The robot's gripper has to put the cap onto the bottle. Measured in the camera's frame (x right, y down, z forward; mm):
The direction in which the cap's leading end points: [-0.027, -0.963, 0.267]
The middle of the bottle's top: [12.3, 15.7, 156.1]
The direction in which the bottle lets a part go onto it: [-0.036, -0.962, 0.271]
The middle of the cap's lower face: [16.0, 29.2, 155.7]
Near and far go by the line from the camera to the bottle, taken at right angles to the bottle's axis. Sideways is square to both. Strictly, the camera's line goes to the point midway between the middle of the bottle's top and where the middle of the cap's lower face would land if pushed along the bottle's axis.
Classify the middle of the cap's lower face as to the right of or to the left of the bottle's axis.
Right
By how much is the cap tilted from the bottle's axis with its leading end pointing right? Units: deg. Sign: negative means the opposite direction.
0.6
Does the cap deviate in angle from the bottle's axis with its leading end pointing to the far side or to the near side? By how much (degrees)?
Near side, 0.2°
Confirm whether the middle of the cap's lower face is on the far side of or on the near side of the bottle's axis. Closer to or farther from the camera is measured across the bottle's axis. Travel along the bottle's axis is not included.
Far side
